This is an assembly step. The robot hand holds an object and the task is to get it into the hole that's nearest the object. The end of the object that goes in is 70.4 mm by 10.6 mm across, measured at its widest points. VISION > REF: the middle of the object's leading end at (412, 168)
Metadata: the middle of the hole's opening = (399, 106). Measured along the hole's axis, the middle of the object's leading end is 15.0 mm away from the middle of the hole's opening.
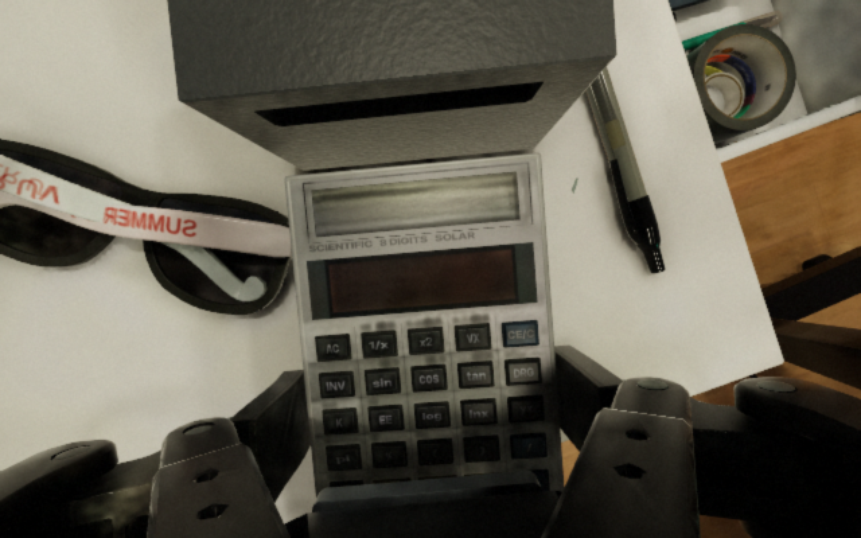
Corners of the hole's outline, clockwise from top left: (253, 111), (544, 81), (532, 101), (275, 127)
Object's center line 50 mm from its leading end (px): (426, 342)
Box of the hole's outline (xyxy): [253, 81, 544, 127]
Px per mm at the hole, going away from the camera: 1.4
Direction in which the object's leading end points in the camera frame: [-0.08, -1.00, -0.04]
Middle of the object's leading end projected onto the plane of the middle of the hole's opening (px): (407, 114)

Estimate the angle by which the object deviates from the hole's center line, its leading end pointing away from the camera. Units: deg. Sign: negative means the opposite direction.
0

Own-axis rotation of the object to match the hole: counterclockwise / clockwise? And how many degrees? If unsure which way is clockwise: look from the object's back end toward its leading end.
0°

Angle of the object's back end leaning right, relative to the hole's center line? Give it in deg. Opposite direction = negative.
0

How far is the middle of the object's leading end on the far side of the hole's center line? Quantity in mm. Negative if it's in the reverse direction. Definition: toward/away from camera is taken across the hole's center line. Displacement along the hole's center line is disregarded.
+6.9
